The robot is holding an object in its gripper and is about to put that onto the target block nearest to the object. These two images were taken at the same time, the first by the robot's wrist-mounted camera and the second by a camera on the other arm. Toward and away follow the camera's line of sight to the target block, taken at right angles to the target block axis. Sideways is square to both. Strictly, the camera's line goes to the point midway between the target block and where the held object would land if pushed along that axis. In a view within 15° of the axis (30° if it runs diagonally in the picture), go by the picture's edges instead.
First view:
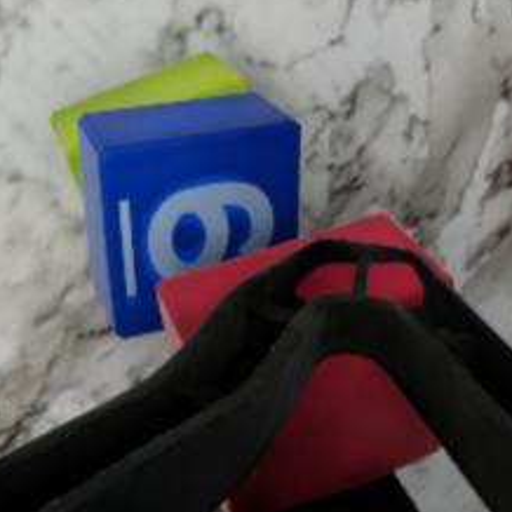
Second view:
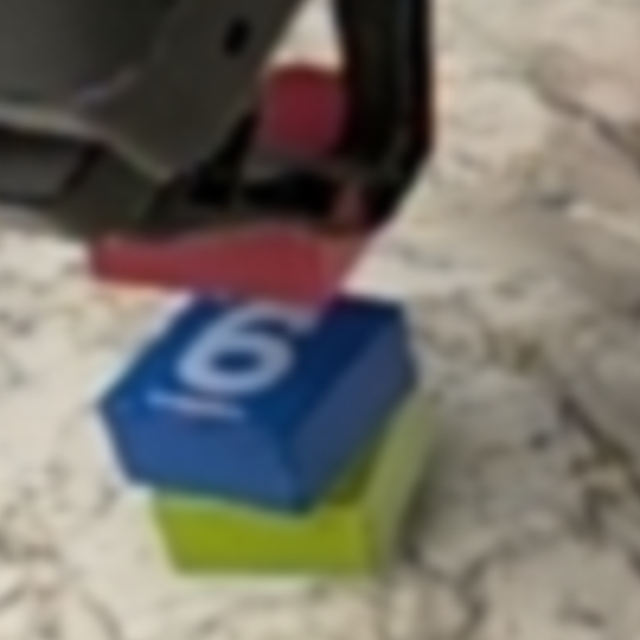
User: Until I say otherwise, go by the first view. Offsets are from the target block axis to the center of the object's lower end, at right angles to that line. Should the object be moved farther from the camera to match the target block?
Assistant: No
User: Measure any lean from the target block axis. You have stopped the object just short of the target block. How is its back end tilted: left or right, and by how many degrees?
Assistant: Left, 4°
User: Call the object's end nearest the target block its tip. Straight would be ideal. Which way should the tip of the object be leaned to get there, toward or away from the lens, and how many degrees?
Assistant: Away from the lens, 4°
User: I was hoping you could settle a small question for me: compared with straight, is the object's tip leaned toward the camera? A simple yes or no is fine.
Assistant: Yes
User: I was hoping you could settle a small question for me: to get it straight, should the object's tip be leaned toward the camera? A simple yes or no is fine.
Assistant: No
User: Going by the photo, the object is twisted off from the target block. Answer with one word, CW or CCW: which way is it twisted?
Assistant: CCW
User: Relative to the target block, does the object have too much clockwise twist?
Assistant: No.
